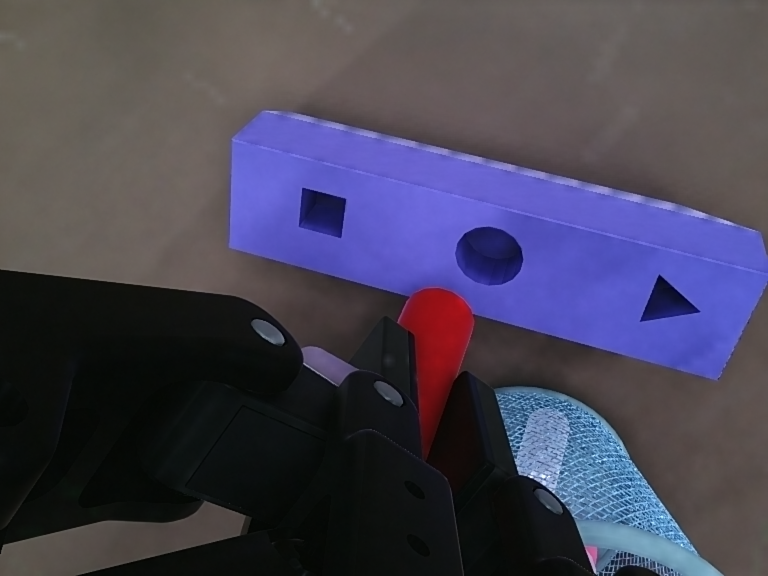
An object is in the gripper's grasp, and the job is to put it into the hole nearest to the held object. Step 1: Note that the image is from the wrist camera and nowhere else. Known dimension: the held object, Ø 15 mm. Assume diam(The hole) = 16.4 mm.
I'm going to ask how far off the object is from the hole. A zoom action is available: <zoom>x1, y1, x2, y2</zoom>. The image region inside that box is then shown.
<zoom>350, 130, 600, 380</zoom>
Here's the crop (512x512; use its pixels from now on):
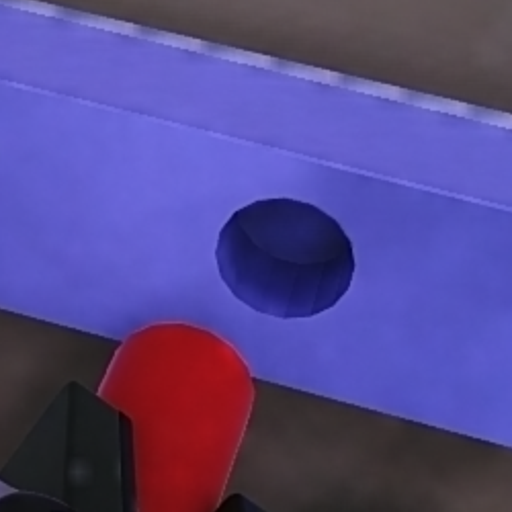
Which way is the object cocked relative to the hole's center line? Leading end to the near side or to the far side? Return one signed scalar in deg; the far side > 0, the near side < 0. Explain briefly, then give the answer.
Leading end at (186, 371)
10 mm back along its center line: (160, 437)
If it were straight, that would be at (166, 427)
The difference has a component of 12.0 px to the far side
At about 7.94 px/mm, that's 12.0 / 7.94 = 1.5 mm
Its back end leans asin(1.5 / 10) = 9° that way, so its leading end points to the near side
Final answer: -9
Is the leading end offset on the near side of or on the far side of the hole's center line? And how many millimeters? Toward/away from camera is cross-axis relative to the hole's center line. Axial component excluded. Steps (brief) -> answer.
Leading end at (186, 371), hole at (284, 259)
Gap along the axis ≈ 30.0 mm
Pushed straight in, it lands at (237, 232)
Its miss has a component of 11.2 px to the near side
Scale that way ≈ 7.25 px/mm
Offset = 11.2 / 7.25 = 1.5 mm
Final answer: Near side, 1.5 mm
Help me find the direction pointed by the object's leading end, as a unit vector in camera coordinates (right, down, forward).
[0.31, -0.63, 0.71]
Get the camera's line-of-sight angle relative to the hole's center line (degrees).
31°
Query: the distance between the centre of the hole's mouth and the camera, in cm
19.5 cm
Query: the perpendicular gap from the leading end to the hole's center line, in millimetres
6.4 mm
